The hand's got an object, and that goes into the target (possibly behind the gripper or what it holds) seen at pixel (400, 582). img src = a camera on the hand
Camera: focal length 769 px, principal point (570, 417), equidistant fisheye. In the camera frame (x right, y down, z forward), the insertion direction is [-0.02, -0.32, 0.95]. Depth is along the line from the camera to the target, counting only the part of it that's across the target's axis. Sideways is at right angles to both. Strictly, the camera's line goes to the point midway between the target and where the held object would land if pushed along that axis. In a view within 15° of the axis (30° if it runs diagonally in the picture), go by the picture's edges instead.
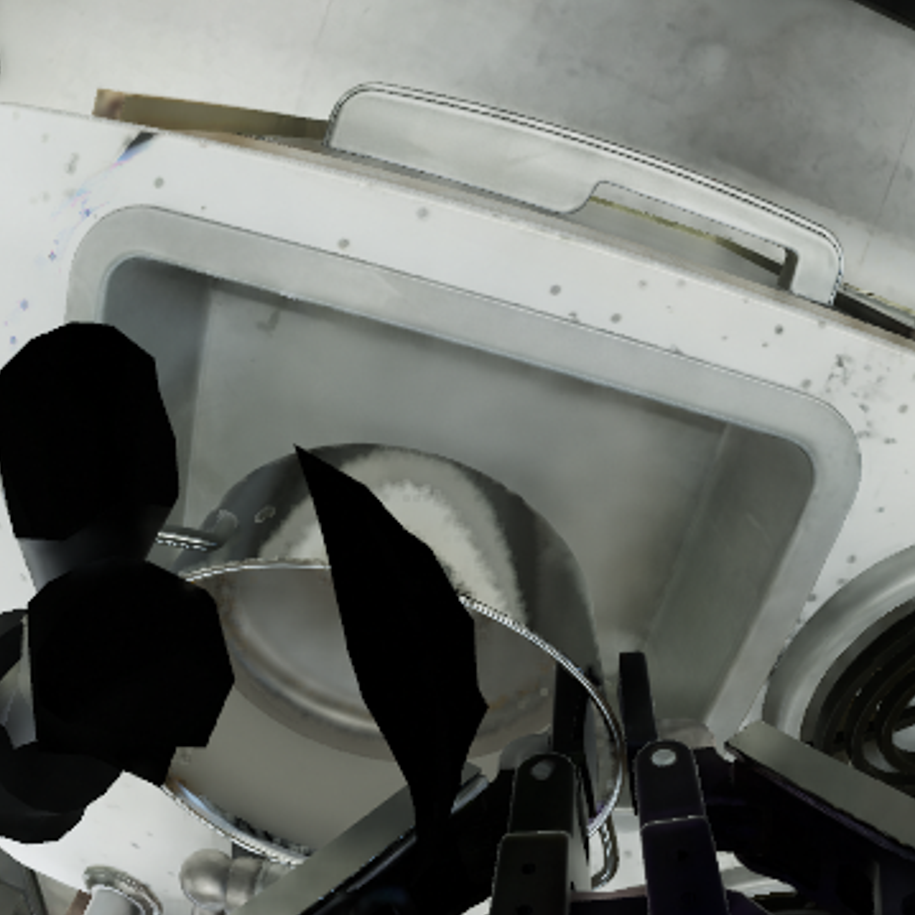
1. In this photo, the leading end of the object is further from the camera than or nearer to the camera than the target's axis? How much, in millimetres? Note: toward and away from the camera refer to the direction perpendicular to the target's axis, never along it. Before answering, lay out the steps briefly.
Leading end at (392, 602), target at (400, 582)
Gap along the axis ≈ 14.2 mm
Pushed straight in, it lands at (400, 578)
Its miss has a component of 3.5 px nearer to the camera
Scale that way ≈ 2.65 px/mm
Offset = 3.5 / 2.65 = 1.3 mm
Answer: Nearer, 1.3 mm
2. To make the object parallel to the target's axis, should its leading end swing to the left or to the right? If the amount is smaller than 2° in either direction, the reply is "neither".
Right
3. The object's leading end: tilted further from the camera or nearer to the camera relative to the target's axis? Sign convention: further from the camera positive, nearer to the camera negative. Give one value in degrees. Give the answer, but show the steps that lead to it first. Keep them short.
Leading end at (392, 602)
50 mm back along its center line: (362, 732)
If it were straight, that would be at (355, 710)
The difference has a component of 20.7 px further from the camera
At about 2.84 px/mm, that's 20.7 / 2.84 = 7.3 mm
Its rear end leans asin(7.3 / 50) = 8° that way, so its leading end points nearer to the camera
Answer: -8
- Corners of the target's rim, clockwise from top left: (107, 245), (831, 451), (652, 816), (89, 660)
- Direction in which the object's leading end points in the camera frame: [-0.02, -0.47, 0.88]
